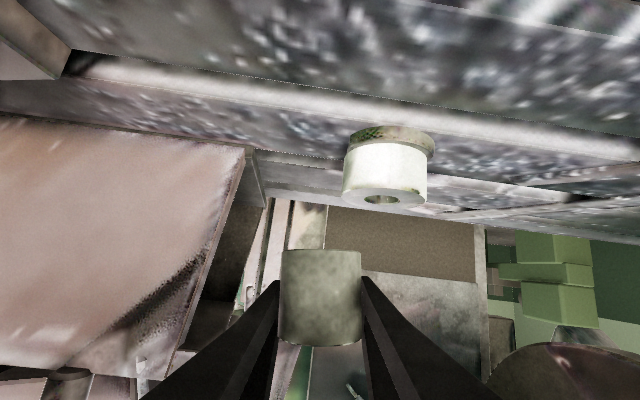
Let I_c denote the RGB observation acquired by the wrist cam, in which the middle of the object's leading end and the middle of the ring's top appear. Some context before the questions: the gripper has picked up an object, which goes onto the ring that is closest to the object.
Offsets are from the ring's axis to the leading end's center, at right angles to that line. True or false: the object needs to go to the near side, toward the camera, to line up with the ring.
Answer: False

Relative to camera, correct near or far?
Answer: Far

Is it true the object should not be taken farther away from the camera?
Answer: No

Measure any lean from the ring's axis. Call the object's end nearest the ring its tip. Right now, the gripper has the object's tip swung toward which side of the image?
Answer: Left

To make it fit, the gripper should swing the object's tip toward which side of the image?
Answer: Right

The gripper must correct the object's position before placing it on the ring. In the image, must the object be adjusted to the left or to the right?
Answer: To the right

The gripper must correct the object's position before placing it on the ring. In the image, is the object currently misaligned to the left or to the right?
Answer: To the left
